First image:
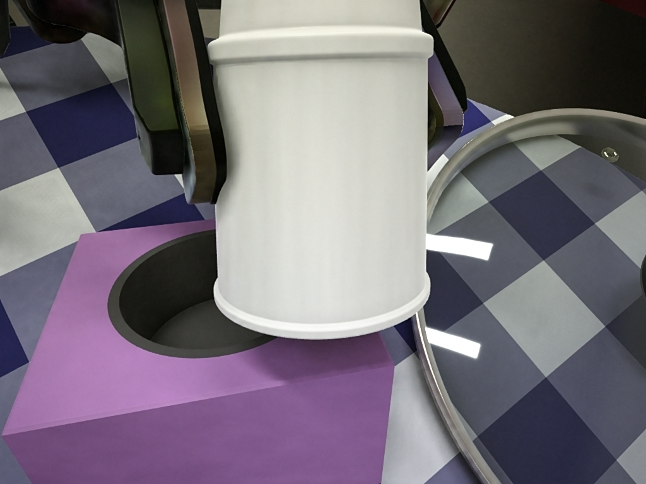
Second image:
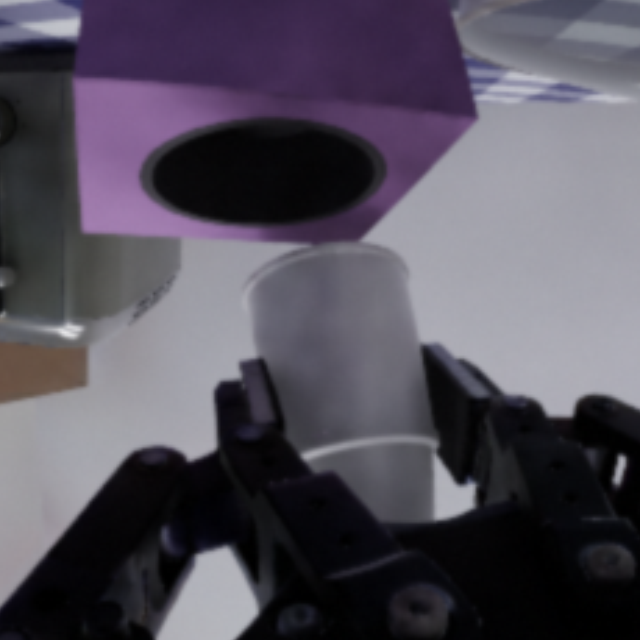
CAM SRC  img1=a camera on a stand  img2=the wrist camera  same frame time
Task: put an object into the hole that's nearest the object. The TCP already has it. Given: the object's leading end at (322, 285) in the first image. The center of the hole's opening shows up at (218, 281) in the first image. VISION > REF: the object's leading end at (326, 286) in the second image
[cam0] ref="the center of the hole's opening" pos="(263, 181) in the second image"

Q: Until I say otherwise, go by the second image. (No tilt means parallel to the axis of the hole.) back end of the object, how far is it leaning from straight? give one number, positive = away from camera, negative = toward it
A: -12°

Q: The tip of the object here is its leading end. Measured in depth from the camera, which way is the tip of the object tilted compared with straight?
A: Away from the camera

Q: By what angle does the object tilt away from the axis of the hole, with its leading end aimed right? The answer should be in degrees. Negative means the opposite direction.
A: -6

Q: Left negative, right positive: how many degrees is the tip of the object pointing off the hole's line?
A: -6°

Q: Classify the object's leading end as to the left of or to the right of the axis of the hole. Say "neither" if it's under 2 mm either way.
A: right

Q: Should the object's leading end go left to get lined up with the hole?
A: yes

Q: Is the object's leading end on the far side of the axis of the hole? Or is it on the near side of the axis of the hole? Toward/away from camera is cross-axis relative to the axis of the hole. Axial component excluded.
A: far side

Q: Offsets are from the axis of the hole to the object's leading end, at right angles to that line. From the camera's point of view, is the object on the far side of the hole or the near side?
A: The far side
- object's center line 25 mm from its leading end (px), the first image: (319, 172)
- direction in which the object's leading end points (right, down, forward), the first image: [0.02, 0.94, 0.34]
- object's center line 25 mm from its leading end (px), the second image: (341, 371)
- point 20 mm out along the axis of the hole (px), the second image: (267, 262)
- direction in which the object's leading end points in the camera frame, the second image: [-0.05, -0.83, 0.55]
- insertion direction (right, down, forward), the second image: [0.01, -0.94, 0.34]
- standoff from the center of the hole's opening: 16 mm
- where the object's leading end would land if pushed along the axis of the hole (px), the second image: (322, 231)
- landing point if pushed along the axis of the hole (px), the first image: (322, 338)

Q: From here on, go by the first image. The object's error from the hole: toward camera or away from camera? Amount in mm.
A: Toward camera, 26 mm.

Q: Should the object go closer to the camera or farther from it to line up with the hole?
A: Farther

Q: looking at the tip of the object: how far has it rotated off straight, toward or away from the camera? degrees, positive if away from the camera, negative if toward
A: -14°

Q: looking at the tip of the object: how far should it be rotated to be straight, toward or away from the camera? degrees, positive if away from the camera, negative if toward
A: +14°
